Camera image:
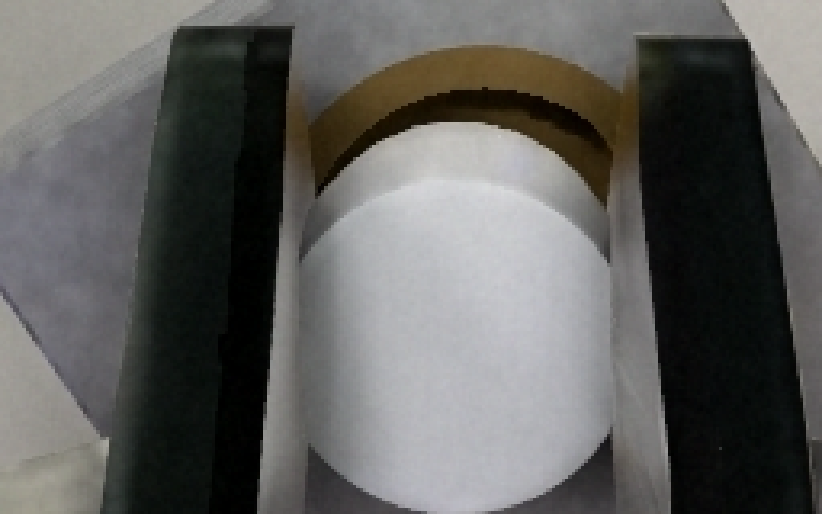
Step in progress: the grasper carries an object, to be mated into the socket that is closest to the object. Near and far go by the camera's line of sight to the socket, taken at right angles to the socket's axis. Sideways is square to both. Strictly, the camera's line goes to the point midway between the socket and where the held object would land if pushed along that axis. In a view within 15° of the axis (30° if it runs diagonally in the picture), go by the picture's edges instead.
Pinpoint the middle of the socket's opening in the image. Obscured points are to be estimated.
(480, 267)

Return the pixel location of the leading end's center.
(459, 271)

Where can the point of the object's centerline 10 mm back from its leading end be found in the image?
(456, 329)

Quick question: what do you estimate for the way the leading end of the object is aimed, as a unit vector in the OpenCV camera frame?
[0.01, -0.22, 0.97]

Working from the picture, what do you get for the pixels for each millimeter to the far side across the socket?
14.4

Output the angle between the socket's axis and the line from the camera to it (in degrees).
16°

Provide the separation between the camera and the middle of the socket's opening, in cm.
11.9 cm

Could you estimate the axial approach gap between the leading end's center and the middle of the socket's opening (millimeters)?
2.5 mm

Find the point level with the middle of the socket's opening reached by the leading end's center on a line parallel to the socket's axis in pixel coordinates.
(455, 262)

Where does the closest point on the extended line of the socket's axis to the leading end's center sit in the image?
(485, 277)

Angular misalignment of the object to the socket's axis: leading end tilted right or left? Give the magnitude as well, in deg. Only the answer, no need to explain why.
Right, 9°

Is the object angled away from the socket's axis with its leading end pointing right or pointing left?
Right

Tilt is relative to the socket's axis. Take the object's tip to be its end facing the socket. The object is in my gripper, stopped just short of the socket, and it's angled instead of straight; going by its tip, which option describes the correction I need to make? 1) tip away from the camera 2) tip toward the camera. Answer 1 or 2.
1

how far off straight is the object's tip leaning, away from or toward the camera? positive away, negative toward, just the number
-3°

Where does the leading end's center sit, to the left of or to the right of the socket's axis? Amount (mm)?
Left, 1.4 mm

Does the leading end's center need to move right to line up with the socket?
Yes

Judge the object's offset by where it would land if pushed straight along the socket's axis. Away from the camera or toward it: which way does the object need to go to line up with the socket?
away

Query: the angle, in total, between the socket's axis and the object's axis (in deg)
9°

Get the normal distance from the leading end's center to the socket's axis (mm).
1.8 mm
